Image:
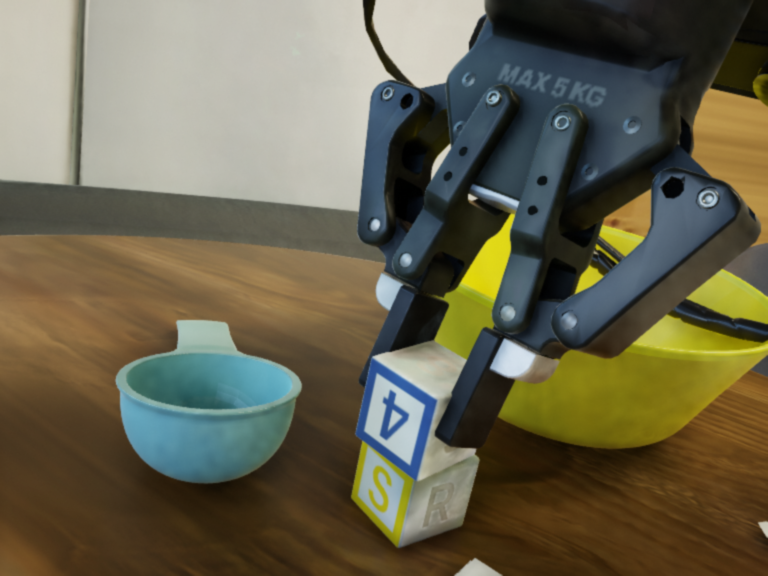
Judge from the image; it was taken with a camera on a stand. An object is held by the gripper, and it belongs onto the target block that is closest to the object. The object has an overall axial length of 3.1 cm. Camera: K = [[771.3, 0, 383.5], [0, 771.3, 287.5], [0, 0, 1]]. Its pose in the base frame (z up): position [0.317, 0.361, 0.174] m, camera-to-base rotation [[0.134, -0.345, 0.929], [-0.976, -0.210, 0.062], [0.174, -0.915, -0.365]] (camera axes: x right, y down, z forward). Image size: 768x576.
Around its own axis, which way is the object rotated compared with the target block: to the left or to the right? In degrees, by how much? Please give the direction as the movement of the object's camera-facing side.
right, 9°
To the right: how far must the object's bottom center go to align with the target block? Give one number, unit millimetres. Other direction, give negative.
2.2
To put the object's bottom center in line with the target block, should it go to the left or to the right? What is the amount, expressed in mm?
right, 2.2 mm
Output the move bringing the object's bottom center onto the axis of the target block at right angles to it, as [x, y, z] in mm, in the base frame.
[6.6, -2.4, 0.0]
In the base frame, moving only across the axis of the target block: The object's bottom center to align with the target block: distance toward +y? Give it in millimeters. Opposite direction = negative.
-2.4
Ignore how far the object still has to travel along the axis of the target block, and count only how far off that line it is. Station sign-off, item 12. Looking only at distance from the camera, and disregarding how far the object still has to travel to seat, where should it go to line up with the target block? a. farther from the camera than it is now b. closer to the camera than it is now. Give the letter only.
a
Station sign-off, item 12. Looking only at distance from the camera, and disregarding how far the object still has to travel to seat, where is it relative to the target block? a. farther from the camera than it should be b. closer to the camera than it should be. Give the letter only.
b
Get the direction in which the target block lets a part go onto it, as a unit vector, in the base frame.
[0.00, 0.00, -1.00]
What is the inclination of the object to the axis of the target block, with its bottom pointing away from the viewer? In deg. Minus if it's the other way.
0
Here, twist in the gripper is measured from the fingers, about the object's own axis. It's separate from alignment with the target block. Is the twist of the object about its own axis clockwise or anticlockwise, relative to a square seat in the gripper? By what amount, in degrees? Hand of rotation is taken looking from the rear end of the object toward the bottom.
anticlockwise, 1°
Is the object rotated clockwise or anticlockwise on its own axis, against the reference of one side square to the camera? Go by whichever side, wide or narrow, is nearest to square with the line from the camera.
clockwise
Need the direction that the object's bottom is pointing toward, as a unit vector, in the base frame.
[0.00, 0.01, -1.00]
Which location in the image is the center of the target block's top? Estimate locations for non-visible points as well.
(422, 443)
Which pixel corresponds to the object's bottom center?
(414, 445)
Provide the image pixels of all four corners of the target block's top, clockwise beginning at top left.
(363, 429), (428, 413), (481, 458), (414, 478)
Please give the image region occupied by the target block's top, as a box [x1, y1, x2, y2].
[363, 413, 481, 478]
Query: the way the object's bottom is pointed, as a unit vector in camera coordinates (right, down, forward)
[-0.18, 0.91, 0.36]
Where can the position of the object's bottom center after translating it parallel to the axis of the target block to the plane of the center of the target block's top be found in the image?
(413, 452)
